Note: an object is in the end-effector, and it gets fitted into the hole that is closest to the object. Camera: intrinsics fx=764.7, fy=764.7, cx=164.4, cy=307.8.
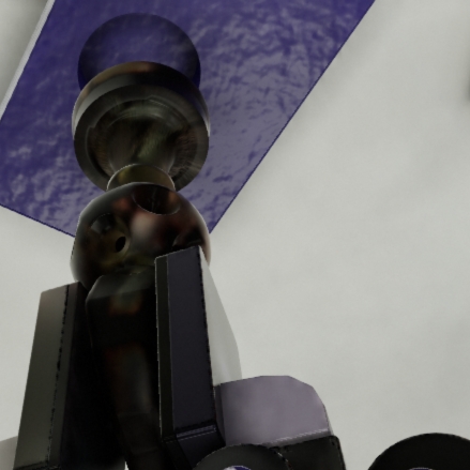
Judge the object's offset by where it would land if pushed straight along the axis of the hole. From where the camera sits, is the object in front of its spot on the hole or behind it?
in front
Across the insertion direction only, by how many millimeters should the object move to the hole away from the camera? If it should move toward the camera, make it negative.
+2 mm
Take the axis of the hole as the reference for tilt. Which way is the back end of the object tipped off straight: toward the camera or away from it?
The back end is tipped away from the camera.
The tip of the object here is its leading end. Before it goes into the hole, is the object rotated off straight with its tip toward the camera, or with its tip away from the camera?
It's rotated with its tip toward the camera.
